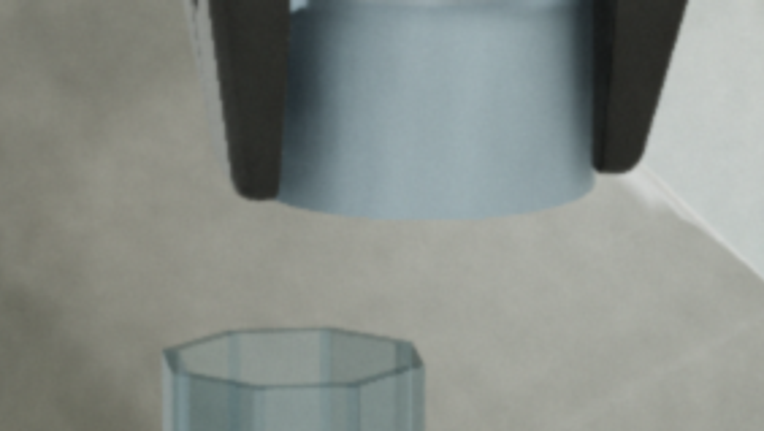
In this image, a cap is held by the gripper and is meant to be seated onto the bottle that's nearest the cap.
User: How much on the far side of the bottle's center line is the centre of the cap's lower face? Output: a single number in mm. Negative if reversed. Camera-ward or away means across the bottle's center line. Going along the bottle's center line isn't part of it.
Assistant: -0.5
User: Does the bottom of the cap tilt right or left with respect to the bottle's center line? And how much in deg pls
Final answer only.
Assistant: 0°
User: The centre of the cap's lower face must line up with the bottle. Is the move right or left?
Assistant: Left
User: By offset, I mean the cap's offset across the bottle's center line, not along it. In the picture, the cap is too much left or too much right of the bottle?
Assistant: Too much right
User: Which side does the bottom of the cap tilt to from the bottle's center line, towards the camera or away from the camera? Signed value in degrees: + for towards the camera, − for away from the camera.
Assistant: -1
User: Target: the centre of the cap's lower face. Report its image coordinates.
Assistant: (422, 180)
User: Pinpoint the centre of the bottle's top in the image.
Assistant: (292, 357)
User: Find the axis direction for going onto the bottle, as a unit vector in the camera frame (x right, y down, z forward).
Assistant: [0.02, 0.96, 0.26]
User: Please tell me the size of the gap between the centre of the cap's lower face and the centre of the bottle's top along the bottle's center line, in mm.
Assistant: 15.2 mm
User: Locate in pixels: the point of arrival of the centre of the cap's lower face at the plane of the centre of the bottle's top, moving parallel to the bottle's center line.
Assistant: (422, 358)
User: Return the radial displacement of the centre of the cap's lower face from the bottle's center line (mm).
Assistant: 10.9 mm
